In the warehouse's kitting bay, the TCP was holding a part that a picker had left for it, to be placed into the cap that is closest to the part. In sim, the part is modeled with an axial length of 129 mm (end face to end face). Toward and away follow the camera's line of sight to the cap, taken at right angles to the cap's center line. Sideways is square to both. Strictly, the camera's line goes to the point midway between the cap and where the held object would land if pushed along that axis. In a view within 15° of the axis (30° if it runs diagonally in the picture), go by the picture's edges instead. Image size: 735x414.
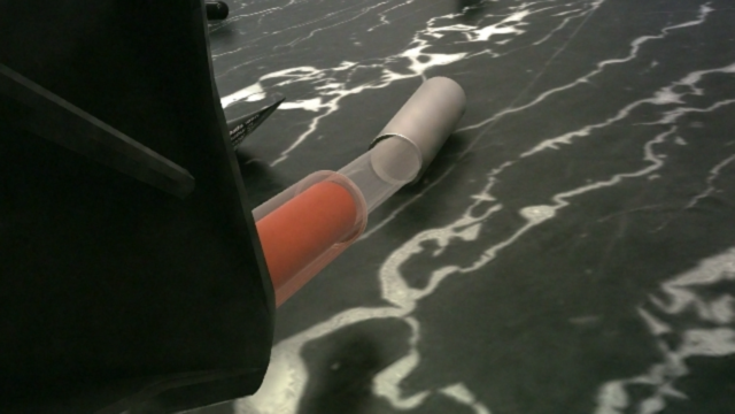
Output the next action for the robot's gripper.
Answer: Tilt the part's rear end 7° right and 7° away from the camera, pivoting on its leading end. Move the part 0.38 cm away from the camera. Then guide it straight in.
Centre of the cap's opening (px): (394, 161)
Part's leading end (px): (400, 158)
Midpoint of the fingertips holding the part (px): (206, 244)
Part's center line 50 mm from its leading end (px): (297, 233)
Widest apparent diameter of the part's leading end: 46 px
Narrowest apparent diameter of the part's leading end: 41 px
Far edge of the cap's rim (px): (381, 178)
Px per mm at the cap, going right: 4.3
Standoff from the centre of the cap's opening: 0.35 cm
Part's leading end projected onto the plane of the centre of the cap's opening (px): (405, 151)
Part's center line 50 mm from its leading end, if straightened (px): (309, 276)
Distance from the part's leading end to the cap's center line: 0.38 cm
